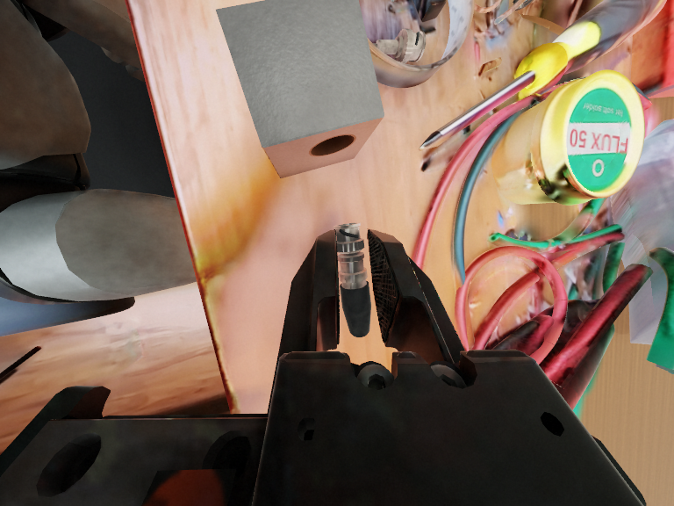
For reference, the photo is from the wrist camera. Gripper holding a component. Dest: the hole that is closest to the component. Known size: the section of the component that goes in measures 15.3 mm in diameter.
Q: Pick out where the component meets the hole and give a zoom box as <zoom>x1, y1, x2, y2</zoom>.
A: <zoom>240, 80, 500, 340</zoom>
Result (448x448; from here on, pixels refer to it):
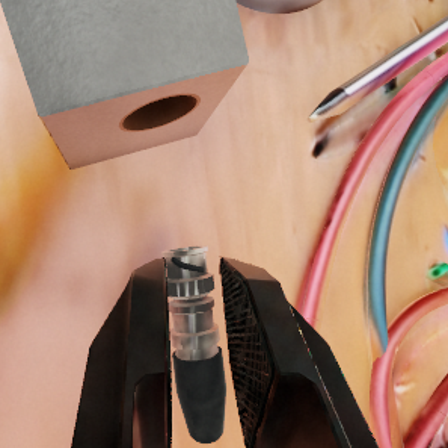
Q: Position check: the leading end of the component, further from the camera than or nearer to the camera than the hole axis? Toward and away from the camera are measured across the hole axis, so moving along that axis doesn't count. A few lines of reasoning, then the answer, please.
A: Leading end at (184, 249), hole at (159, 114)
Gap along the axis ≈ 35.1 mm
Pushed straight in, it lands at (148, 121)
Its miss has a component of 3.2 px further from the camera
Scale that way ≈ 1.21 px/mm
Offset = 3.2 / 1.21 = 2.6 mm
Final answer: further
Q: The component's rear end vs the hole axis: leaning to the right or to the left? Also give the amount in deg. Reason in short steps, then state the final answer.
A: Leading end at (184, 249)
50 mm back along its center line: (203, 408)
If it were straight, that would be at (228, 405)
The difference has a component of 25.1 px to the left
At about 3.21 px/mm, that's 25.1 / 3.21 = 7.8 mm
Its rear end leans asin(7.8 / 50) = 9° that way, so its leading end points to the right
Final answer: 9° left
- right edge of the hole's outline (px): (197, 101)
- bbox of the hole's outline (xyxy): [122, 95, 196, 130]
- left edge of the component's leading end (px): (161, 251)
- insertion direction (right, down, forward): [-0.28, -0.94, -0.18]
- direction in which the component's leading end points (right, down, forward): [-0.13, -0.97, -0.20]
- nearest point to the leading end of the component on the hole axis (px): (196, 246)
